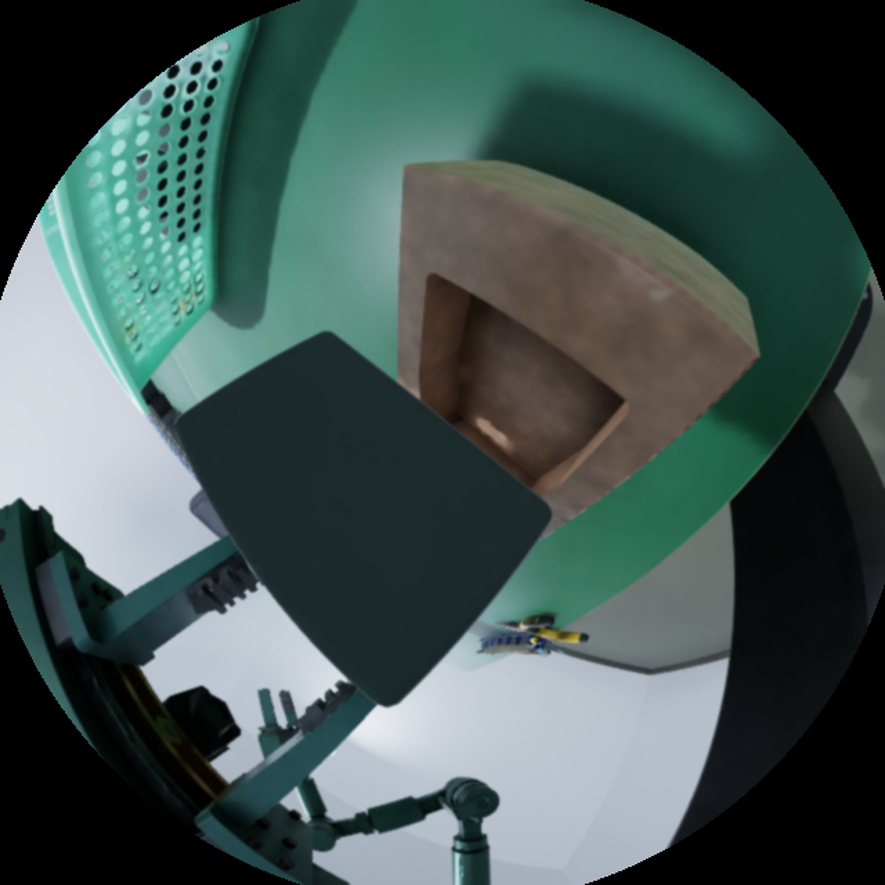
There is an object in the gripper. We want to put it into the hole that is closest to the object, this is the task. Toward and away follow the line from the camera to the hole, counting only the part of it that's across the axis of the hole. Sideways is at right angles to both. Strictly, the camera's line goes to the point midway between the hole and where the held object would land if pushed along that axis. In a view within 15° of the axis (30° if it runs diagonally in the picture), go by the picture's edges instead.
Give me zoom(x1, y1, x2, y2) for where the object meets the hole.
zoom(230, 140, 730, 640)
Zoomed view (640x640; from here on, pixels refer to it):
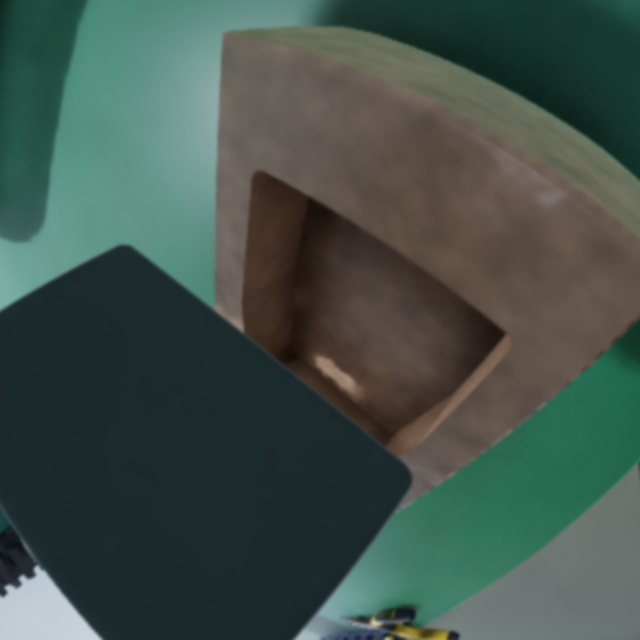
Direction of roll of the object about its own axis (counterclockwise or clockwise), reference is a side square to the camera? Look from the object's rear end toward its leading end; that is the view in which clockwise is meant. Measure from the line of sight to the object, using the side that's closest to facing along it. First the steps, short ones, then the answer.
Across its leading end, its midline runs from (140, 373) to (331, 547)
Square to the camera, that would run from (140, 355) to (317, 551)
So it's rolled about 15° counterclockwise
Final answer: counterclockwise
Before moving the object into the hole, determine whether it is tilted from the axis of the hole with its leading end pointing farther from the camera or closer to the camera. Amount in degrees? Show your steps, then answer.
Leading end at (226, 455)
30 mm back along its center line: (89, 576)
If it were straight, that would be at (91, 574)
The difference has a component of 3.3 px closer to the camera
At about 1.13 px/mm, that's 3.3 / 1.13 = 2.9 mm
Its rear end leans asin(2.9 / 30) = 6° that way, so its leading end points farther from the camera
Final answer: farther, 6°
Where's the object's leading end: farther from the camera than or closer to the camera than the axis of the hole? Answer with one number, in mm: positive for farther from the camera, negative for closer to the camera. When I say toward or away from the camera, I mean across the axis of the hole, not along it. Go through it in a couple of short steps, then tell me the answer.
Leading end at (226, 455), hole at (327, 363)
Gap along the axis ≈ 27.7 mm
Pushed straight in, it lands at (329, 362)
Its miss has a component of 2.1 px closer to the camera
Scale that way ≈ 2.82 px/mm
Offset = 2.1 / 2.82 = 0.7 mm
Final answer: -0.7
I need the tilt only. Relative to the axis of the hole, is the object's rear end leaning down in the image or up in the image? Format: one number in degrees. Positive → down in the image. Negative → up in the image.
0
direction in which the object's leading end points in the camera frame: [0.65, -0.55, 0.52]
